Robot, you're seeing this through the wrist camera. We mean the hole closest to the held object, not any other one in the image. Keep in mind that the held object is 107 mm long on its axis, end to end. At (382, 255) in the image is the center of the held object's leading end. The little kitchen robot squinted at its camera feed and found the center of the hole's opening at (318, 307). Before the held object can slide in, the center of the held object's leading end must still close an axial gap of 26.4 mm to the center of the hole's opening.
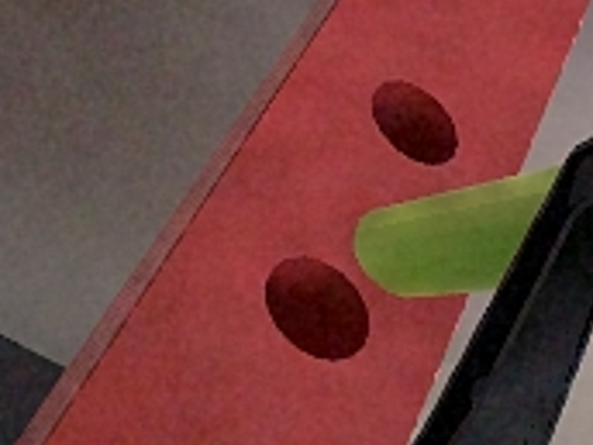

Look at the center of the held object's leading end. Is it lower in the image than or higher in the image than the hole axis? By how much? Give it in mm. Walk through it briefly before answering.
Leading end at (382, 255), hole at (318, 307)
Gap along the axis ≈ 26.4 mm
Pushed straight in, it lands at (317, 303)
Its miss has a component of 3.8 px up in the image
Scale that way ≈ 5.98 px/mm
Offset = 3.8 / 5.98 = 0.6 mm
Answer: 0.6 mm higher

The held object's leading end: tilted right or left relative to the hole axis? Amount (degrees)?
10 degrees left

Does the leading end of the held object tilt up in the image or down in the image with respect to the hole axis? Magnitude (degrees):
11 degrees up
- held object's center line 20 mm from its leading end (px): (458, 243)
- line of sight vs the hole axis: 26 degrees
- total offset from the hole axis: 0.7 mm
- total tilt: 15 degrees
